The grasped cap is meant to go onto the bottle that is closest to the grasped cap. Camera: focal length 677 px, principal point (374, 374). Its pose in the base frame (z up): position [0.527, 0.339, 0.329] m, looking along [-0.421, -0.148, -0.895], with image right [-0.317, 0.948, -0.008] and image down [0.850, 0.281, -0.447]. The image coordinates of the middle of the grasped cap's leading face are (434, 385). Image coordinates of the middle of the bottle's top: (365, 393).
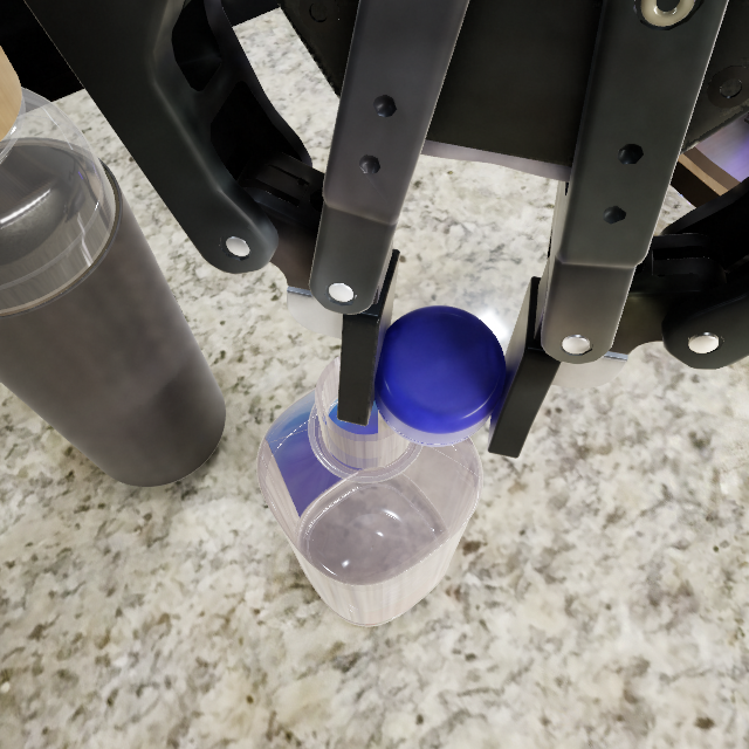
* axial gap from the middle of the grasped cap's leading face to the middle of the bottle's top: 4 mm
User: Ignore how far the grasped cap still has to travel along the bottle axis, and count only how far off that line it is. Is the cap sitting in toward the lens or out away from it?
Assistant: out
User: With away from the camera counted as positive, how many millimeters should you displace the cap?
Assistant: -1 mm
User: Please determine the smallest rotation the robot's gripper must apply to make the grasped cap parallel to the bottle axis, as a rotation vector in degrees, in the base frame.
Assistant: [3, -12, 0]
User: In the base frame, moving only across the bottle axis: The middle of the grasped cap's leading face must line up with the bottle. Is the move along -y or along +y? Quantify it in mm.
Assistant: -y, 16 mm
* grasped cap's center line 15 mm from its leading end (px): (438, 370)
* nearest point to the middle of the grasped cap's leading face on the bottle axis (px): (365, 386)
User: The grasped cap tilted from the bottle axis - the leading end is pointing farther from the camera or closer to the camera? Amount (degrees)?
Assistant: farther, 13 degrees
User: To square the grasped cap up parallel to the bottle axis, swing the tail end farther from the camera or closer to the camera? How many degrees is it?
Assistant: farther, 13 degrees
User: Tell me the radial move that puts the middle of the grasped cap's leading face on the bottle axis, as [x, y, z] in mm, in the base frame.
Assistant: [5.5, -15.8, 0.0]
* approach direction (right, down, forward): [0.01, 0.45, 0.89]
